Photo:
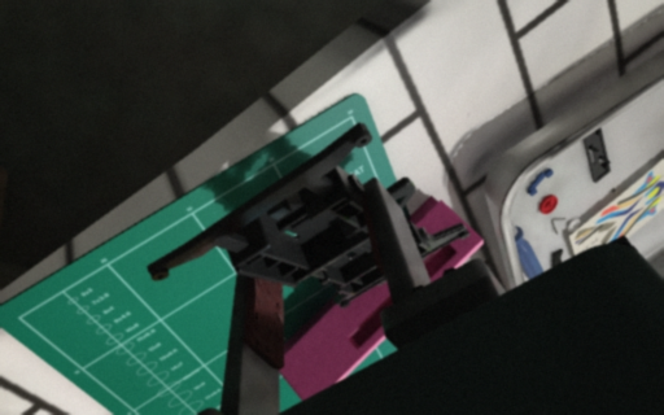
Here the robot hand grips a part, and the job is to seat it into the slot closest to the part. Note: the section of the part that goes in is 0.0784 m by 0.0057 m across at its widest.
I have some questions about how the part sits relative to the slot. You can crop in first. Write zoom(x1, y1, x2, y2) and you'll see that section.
zoom(160, 85, 490, 415)
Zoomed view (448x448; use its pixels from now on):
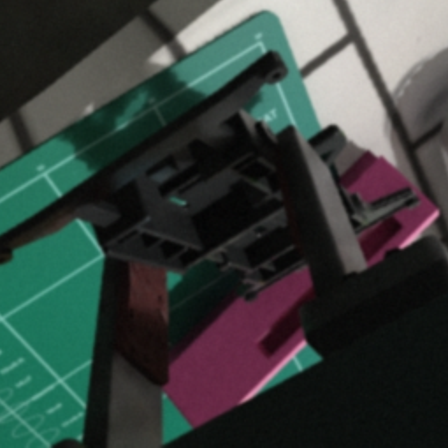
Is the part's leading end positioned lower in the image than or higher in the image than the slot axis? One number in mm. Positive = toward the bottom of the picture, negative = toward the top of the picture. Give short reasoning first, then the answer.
Leading end at (329, 248), slot at (327, 285)
Gap along the axis ≈ 36.6 mm
Pushed straight in, it lands at (341, 254)
Its miss has a component of 30.8 px toward the top of the picture
Scale that way ≈ 2.34 px/mm
Offset = 30.8 / 2.34 = 13.2 mm
=> -13.2
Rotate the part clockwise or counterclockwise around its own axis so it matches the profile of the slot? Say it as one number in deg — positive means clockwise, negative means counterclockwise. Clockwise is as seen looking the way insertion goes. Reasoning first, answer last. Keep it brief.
Across its leading end, its midline runs from (247, 297) to (417, 197)
Matched to the slot, that would run from (260, 318) to (400, 176)
So it's rolled about 15° clockwise
=> -15
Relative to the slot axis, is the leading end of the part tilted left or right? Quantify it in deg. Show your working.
Leading end at (329, 248)
50 mm back along its center line: (281, 225)
If it were straight, that would be at (306, 238)
The difference has a component of 25.6 px left
At about 3.03 px/mm, that's 25.6 / 3.03 = 8.4 mm
Its rear end leans asin(8.4 / 50) = 10° that way, so its leading end points right
=> 10° right
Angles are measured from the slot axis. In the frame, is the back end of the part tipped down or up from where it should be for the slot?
up
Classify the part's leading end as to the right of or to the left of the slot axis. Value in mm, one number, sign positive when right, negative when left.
6.5
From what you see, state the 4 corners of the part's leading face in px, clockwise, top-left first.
(244, 290), (413, 191), (421, 203), (249, 303)
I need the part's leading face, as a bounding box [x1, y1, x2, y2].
[244, 191, 421, 303]
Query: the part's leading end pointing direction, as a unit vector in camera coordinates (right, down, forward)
[0.43, 0.25, 0.87]
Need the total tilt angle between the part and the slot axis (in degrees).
11
